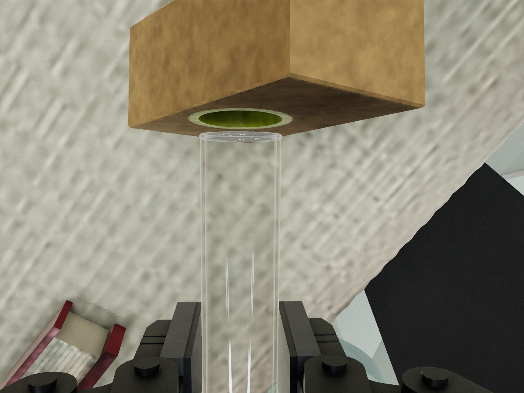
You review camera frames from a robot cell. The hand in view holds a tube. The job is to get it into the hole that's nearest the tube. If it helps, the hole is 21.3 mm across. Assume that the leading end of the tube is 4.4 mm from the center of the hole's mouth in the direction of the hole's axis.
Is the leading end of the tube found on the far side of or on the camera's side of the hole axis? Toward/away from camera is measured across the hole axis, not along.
camera's side

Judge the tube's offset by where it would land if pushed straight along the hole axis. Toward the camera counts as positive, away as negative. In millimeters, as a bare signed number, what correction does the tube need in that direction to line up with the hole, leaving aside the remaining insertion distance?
-4.3

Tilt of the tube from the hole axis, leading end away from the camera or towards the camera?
towards

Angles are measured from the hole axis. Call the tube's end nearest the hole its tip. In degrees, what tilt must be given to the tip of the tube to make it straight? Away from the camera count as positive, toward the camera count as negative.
+14°

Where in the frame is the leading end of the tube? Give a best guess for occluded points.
[240, 133]

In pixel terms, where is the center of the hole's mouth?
[240, 119]

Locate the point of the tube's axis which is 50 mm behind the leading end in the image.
[240, 326]

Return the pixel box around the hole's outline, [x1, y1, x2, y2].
[198, 110, 282, 127]

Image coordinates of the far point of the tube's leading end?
[240, 131]

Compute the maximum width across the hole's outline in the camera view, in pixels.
84 px

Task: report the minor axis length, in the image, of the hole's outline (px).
17 px

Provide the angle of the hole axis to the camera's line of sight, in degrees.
78 deg

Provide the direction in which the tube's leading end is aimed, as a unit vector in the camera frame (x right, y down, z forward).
[0.01, -0.99, -0.17]

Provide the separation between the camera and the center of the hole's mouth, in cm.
14.8 cm
